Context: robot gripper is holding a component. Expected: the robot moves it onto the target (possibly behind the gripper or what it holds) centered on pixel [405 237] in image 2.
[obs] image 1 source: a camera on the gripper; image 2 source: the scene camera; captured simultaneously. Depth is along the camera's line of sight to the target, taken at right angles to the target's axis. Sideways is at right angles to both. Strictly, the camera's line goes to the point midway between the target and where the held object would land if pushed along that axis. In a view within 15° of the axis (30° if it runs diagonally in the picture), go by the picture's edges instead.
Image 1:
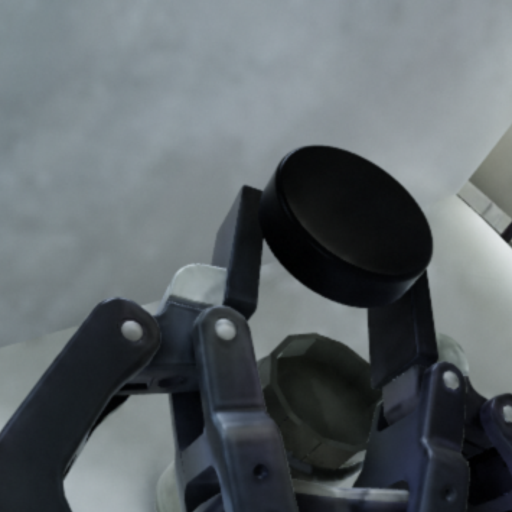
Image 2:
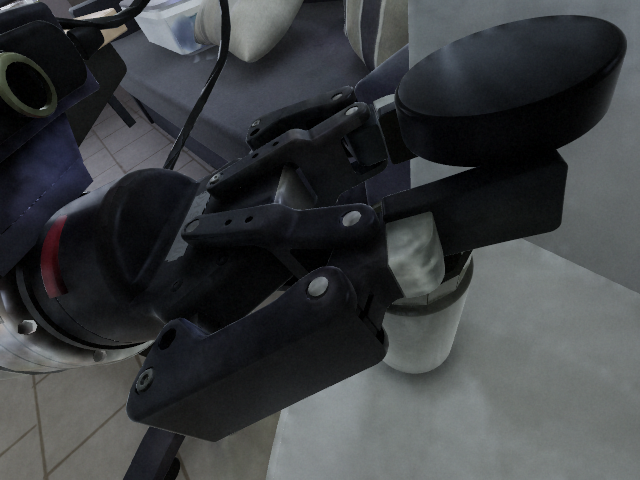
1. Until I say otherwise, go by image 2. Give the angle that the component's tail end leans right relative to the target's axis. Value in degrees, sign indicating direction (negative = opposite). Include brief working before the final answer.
Leading end at (491, 110)
10 mm back along its center line: (491, 71)
If it were straight, that would be at (499, 71)
The difference has a component of 7.9 px left
At about 4.9 px/mm, that's 7.9 / 4.9 = 1.6 mm
Its tail end leans asin(1.6 / 10) = 9° that way, so its leading end points right
So: -9
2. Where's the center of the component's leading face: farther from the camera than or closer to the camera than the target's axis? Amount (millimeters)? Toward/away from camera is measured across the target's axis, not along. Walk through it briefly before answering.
Image 2: leading end at (491, 110), target at (405, 237)
Image 1: leading end at (337, 236), target at (335, 389)
Let g be the gap along the axis, d the offset away from image 2's camera, and s the offset to the right in image 2
s ≈ 19.3 mm
In image 2 it looks 32.0 mm out along the axis: 0.59 g + 0.79 d - 0.13 s = 32.0
In image 1 it looks 28.9 mm out along the axis: 0.76 g - 0.28 d + 0.58 s = 28.9
Solving: g = 30.9 mm, d = 20.6 mm
So: 20.6 mm farther
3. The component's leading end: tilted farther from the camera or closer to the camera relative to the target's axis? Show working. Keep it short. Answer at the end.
Leading end at (491, 110)
10 mm back along its center line: (491, 71)
If it were straight, that would be at (499, 71)
The difference has a component of 0.9 px farther from the camera
At about 2.17 px/mm, that's 0.9 / 2.17 = 0.4 mm
Its tail end leans asin(0.4 / 10) = 2° that way, so its leading end points closer to the camera
So: closer
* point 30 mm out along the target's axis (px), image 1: (401, 320)
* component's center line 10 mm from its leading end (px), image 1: (356, 211)
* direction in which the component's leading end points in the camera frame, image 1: [-0.46, 0.74, 0.49]
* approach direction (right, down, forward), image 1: [-0.52, 0.78, 0.34]
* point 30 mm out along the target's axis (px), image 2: (403, 165)
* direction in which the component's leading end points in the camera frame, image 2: [0.38, 0.63, 0.68]
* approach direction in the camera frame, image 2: [0.25, 0.59, 0.77]
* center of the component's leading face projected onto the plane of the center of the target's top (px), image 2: (473, 194)
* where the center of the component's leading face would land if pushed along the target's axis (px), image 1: (280, 310)
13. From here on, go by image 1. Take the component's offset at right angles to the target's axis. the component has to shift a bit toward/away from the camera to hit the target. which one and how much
toward, 11.4 mm
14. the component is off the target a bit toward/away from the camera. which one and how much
away, 11.4 mm
